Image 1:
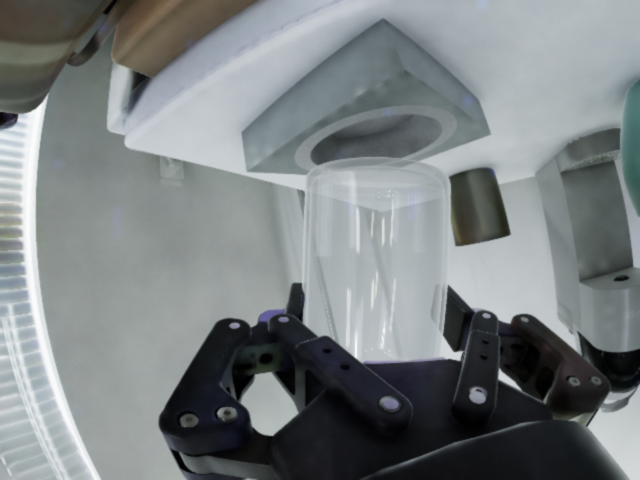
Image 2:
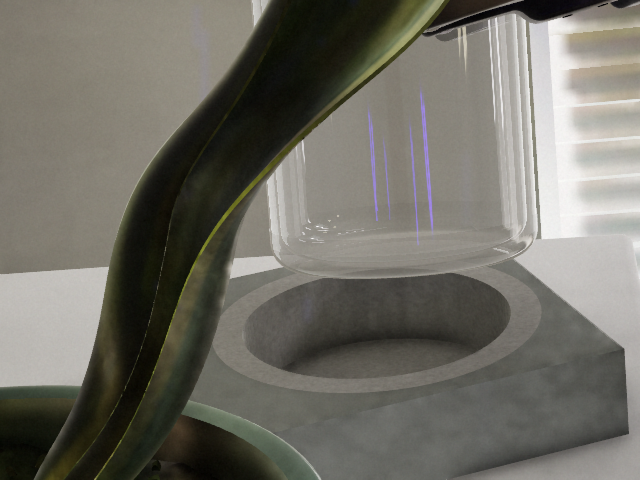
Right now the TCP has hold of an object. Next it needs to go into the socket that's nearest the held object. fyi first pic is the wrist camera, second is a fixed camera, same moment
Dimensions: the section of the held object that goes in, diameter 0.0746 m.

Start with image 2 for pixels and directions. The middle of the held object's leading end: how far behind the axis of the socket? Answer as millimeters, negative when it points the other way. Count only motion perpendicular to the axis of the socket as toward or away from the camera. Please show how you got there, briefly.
Image 2: leading end at (405, 260), socket at (375, 320)
Image 1: leading end at (377, 171), socket at (377, 145)
Let g be the gap along the axis, d the offset away from image 2's camera, and s the offset to the right in image 2
s ≈ 9.8 mm
In image 2 it looks 16.0 mm out along the axis: 0.92 g + 0.4 d = 16.0
In image 1 it looks -3.0 mm across the axis (right is positive): -0.97 d - 0.24 s = -3.0
Solving: g = 17.1 mm, d = 0.7 mm
So: 0.7
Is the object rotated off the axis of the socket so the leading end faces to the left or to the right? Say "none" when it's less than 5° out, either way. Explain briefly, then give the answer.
Leading end at (405, 260)
50 mm back along its center line: (392, 81)
If it were straight, that would be at (390, 90)
The difference has a component of 3.8 px to the right
At about 3.65 px/mm, that's 3.8 / 3.65 = 1.0 mm
Its back end leans asin(1.0 / 50) = 1° that way, so its leading end points to the left
So: none
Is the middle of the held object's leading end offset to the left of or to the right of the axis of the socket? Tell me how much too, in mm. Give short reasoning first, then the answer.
Leading end at (405, 260), socket at (375, 320)
Gap along the axis ≈ 17.2 mm
Pushed straight in, it lands at (410, 316)
Its miss has a component of 34.9 px to the right
Scale that way ≈ 3.55 px/mm
Offset = 34.9 / 3.55 = 9.8 mm
So: right, 9.8 mm
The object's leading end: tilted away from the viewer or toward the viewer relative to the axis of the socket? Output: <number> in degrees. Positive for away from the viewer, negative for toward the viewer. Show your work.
If it were straight, the object would be seen about 68° from end-on
It's seen about 82° from end-on
Its back end leans 82 - 68 = 14° away from the viewer, so its leading end points toward the viewer
So: -14
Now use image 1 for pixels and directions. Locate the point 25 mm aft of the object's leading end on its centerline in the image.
(377, 220)
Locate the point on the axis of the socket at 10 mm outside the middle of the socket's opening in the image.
(381, 162)
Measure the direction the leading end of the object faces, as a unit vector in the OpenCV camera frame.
[0.03, -1.00, -0.03]
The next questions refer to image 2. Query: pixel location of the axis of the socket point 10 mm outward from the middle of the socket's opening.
(372, 288)
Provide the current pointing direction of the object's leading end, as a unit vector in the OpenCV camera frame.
[0.07, 0.99, 0.14]
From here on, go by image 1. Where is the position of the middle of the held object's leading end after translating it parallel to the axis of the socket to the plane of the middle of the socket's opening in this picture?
(370, 141)
